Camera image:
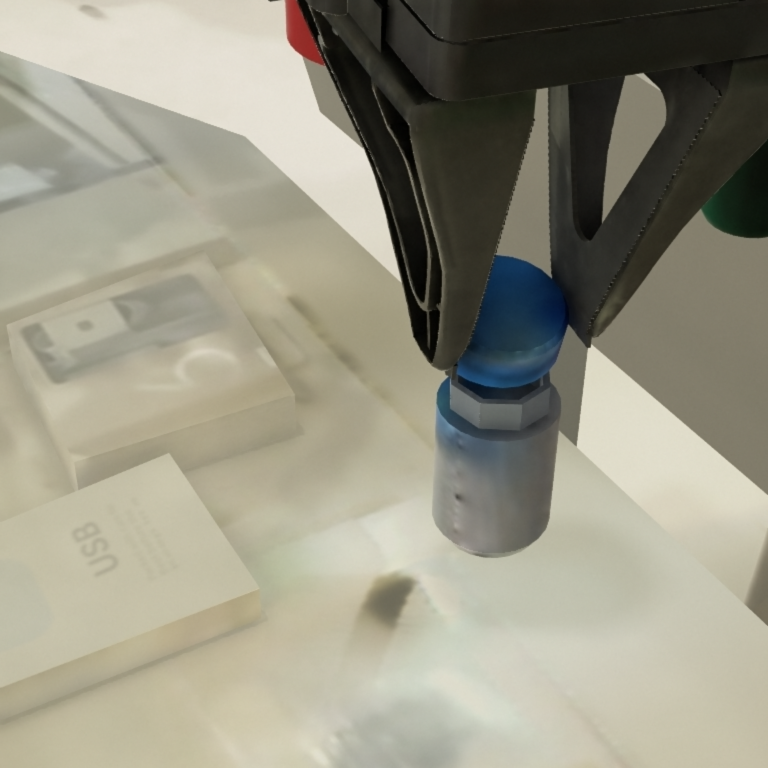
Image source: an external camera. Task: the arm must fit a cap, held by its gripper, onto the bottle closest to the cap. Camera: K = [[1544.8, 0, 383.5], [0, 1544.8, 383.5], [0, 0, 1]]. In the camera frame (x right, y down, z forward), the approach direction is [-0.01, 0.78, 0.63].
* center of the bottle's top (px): (500, 372)
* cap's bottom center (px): (495, 334)
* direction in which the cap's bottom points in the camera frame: [-0.11, 0.60, 0.79]
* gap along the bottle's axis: 7.0 mm
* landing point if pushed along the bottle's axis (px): (493, 362)
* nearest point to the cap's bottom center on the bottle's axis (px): (502, 344)
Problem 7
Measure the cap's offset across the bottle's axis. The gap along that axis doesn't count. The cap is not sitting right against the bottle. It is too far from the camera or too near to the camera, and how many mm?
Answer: Too far from the camera, by 2.9 mm.
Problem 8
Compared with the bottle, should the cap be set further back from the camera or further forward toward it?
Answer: Further forward
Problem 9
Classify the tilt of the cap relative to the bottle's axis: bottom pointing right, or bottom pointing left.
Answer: left
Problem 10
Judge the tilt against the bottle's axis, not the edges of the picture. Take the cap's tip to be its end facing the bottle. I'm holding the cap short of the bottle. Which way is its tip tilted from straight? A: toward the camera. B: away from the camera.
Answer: B
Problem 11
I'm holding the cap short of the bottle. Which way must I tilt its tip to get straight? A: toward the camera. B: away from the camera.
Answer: A
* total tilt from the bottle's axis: 15°
